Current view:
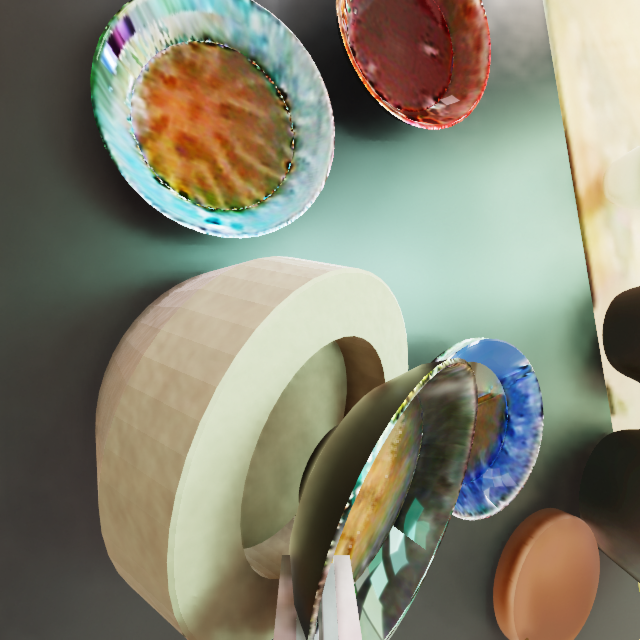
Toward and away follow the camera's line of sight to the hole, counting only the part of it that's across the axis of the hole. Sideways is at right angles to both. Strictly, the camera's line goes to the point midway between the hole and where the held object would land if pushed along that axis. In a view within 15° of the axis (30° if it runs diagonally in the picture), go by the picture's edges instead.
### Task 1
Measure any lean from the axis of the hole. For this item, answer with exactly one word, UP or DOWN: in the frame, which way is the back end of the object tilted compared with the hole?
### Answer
DOWN
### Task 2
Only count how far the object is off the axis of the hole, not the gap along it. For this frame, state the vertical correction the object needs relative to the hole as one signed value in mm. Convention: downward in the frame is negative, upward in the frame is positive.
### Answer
+4 mm
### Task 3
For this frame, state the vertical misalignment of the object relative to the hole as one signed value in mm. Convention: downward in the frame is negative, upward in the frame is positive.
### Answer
-4 mm
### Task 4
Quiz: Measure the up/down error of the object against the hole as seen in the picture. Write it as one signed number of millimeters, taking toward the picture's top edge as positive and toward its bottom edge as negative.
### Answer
-4 mm
